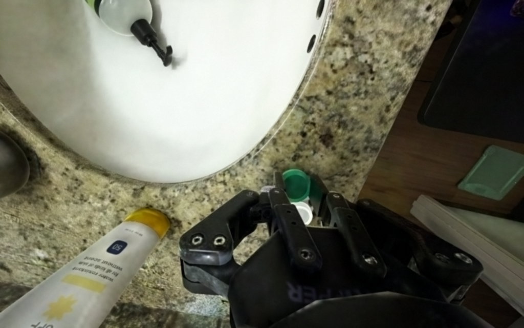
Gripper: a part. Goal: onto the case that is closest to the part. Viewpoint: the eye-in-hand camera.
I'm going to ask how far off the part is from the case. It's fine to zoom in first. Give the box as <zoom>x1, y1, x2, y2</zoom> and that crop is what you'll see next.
<zoom>240, 130, 340, 230</zoom>
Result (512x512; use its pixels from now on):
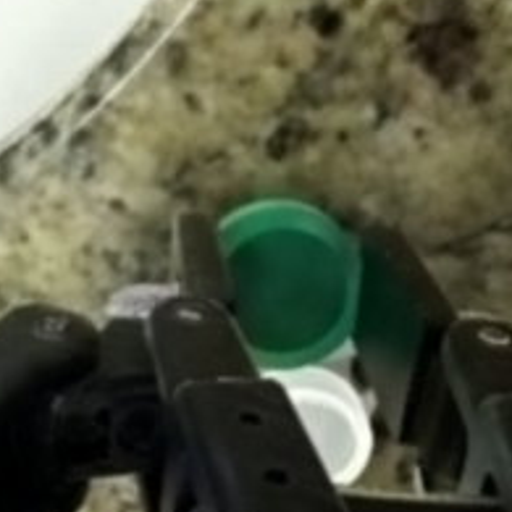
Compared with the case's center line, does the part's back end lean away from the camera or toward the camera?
toward
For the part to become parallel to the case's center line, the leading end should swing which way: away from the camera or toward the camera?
toward
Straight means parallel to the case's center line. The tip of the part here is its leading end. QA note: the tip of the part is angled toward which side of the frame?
Left
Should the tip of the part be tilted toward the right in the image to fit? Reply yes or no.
yes
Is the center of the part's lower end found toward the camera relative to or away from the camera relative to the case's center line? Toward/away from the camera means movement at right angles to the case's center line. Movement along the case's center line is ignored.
toward
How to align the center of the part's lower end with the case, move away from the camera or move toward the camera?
away
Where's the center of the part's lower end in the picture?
x=274, y=278
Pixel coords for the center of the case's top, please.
x=324, y=312
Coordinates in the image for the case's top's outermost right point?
x=387, y=293
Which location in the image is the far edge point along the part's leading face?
x=299, y=350
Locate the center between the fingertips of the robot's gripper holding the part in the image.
x=281, y=261
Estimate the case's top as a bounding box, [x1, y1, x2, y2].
[260, 255, 388, 366]
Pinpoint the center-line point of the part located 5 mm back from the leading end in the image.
x=278, y=285
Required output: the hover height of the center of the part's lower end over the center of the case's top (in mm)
13.5
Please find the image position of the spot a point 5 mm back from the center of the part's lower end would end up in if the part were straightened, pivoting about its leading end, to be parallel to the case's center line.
x=277, y=290
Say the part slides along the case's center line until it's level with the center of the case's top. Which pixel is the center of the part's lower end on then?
x=265, y=246
